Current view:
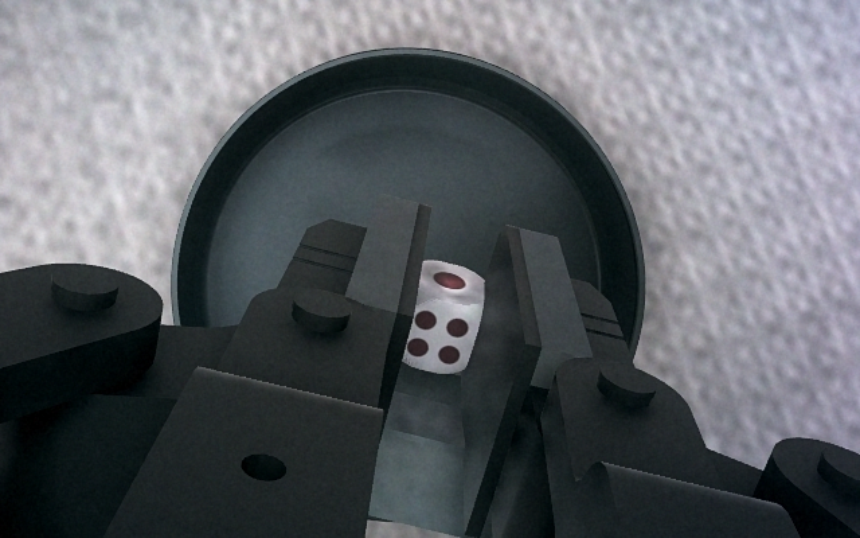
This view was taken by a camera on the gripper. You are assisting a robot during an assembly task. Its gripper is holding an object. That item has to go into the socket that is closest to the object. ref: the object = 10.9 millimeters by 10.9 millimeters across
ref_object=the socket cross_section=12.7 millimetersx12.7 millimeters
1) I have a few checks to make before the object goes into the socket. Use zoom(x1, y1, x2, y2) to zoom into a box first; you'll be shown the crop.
zoom(330, 250, 570, 490)
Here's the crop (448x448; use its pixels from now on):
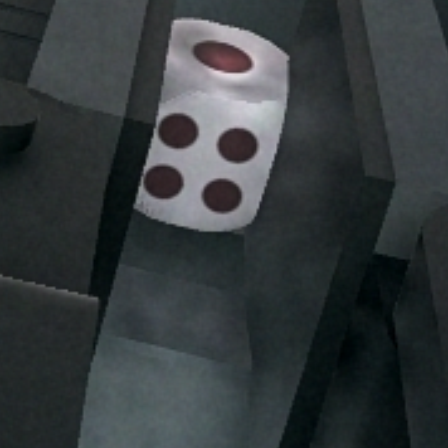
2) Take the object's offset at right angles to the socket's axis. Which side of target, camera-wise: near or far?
Far.
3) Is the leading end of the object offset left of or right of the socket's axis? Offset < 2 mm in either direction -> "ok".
ok
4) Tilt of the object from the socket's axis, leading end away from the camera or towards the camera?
away
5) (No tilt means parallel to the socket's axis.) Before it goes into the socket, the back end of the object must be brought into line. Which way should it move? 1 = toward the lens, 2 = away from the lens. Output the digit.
2
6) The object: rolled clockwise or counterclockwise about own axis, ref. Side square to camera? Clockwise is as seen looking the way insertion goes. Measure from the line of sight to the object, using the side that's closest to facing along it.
counterclockwise
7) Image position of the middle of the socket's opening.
(176, 246)
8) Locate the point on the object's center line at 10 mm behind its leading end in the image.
(219, 68)
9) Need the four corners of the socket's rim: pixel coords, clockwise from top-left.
(89, 195), (257, 238), (271, 302), (87, 255)
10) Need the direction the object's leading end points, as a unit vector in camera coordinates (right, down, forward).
[-0.24, 0.86, 0.45]
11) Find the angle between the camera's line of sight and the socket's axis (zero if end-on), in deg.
72°
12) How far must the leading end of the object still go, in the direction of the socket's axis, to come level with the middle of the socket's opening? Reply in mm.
3.2 mm
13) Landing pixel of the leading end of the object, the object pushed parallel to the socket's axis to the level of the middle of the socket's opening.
(171, 229)
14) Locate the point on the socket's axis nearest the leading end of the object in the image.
(189, 204)
